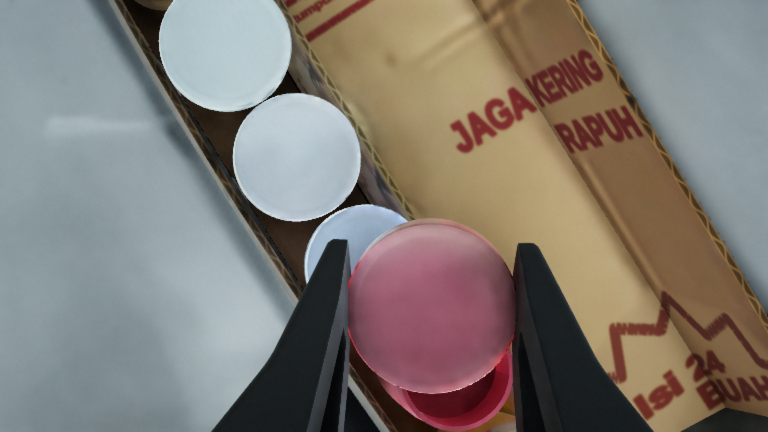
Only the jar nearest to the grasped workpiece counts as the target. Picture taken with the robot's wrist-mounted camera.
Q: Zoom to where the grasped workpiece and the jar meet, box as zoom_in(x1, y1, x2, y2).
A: zoom_in(160, 42, 550, 432)
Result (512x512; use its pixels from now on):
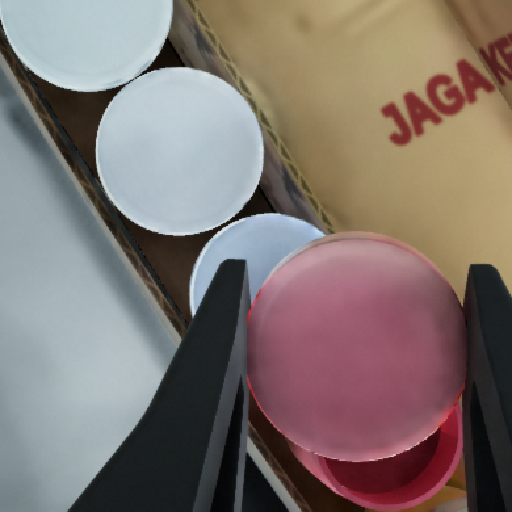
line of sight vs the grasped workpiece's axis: 11 deg
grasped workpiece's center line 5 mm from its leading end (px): (356, 345)
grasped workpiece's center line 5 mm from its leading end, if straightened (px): (364, 341)
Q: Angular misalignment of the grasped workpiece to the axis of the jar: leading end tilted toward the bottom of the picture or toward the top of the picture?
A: up
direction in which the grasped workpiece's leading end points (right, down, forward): [0.05, -0.09, 0.99]
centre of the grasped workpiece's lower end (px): (355, 339)
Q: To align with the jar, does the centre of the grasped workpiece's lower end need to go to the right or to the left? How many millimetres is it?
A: 11.3 mm right
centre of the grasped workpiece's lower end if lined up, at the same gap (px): (434, 455)
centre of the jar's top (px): (390, 432)
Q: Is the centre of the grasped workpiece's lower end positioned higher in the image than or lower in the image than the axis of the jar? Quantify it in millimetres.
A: 16.5 mm higher
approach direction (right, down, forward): [-0.18, 0.04, 0.98]
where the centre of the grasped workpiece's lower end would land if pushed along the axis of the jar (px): (321, 330)
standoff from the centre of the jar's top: 23.4 mm
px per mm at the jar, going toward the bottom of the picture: 6.3
